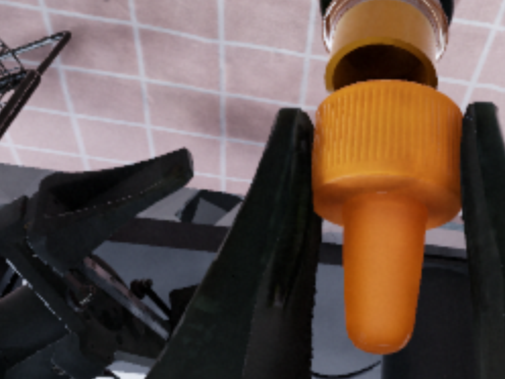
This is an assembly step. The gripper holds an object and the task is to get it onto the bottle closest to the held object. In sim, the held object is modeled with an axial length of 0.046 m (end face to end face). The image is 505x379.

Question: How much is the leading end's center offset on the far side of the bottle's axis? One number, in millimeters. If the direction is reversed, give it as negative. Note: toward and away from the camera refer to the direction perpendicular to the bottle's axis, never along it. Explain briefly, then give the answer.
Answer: Leading end at (389, 122), bottle at (380, 83)
Gap along the axis ≈ 10.9 mm
Pushed straight on, it lands at (390, 88)
Its miss has a component of 4.2 px away from the camera
Scale that way ≈ 3.42 px/mm
Offset = 4.2 / 3.42 = 1.2 mm
So: 1.2

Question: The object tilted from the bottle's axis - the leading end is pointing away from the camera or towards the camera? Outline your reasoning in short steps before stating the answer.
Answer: If it were straight, the object would be seen about 44° from end-on
It's seen about 58° from end-on
Its back end leans 58 - 44 = 14° away from the camera, so its leading end points towards the camera
So: Towards

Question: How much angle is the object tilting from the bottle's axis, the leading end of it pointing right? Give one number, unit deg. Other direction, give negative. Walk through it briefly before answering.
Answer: Leading end at (389, 122)
30 mm back along its center line: (384, 261)
If it were straight, that would be at (383, 242)
The difference has a component of 2.7 px right
At about 5.62 px/mm, that's 2.7 / 5.62 = 0.5 mm
Its back end leans asin(0.5 / 30) = 1° that way, so its leading end points left
So: -1

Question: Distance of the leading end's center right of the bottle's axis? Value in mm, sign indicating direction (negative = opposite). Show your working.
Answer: Leading end at (389, 122), bottle at (380, 83)
Gap along the axis ≈ 10.9 mm
Pushed straight on, it lands at (390, 88)
Its miss has a component of 10.4 px right
Scale that way ≈ 4.47 px/mm
Offset = 10.4 / 4.47 = 2.3 mm
So: 2.3

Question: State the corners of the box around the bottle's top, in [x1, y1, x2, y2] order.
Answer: [324, 36, 438, 123]

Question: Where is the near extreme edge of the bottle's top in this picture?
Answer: (383, 36)

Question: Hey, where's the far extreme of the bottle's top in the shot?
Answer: (378, 124)

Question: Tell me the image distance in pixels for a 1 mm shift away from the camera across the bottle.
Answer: 3.4

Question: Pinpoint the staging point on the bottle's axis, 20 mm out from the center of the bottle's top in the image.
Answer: (376, 148)

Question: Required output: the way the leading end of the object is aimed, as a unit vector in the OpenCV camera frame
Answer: [0.04, -0.86, 0.51]

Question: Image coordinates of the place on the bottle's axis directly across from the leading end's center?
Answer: (378, 117)

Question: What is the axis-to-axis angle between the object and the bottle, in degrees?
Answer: 14 degrees
